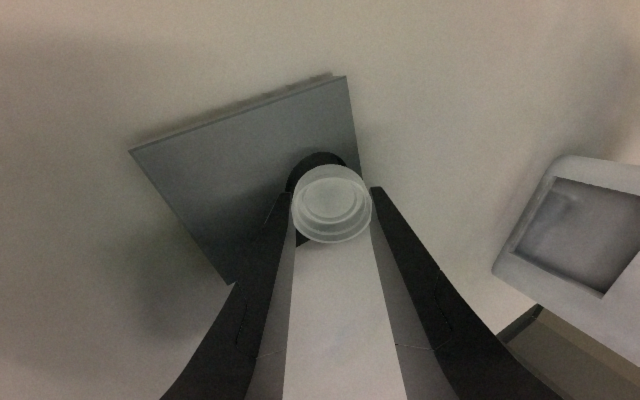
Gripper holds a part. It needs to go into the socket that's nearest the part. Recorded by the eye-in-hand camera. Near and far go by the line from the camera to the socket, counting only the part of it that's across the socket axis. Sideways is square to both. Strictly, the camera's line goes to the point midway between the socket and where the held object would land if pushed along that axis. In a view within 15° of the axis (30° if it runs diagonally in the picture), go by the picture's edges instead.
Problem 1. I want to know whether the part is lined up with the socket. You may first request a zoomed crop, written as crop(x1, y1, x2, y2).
crop(250, 100, 410, 260)
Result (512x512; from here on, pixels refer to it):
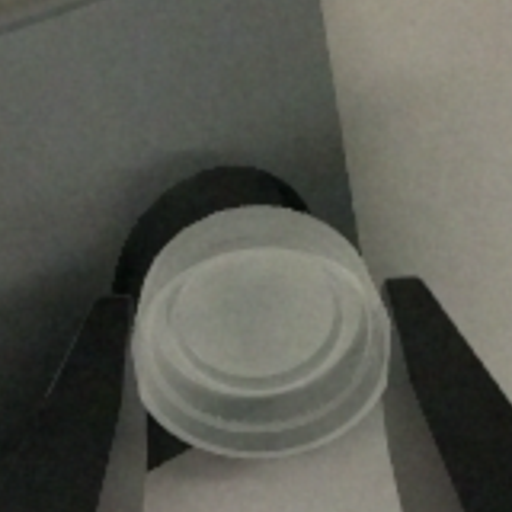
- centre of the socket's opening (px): (222, 280)
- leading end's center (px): (256, 308)
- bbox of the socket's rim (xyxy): [113, 166, 318, 383]
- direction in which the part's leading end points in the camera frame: [-0.02, -0.56, 0.83]
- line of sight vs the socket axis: 35°
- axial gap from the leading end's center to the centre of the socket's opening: 10 mm
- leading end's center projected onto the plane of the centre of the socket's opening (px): (218, 280)

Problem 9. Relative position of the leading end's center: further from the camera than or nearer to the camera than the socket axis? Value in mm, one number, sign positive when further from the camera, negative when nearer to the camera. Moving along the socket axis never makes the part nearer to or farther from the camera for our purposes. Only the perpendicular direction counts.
-1

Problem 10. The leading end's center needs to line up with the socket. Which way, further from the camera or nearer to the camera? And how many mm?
1 mm further

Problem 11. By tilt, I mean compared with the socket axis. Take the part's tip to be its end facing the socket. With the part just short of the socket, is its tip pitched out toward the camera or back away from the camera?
Back away from the camera

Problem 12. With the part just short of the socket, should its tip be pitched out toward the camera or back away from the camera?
Out toward the camera
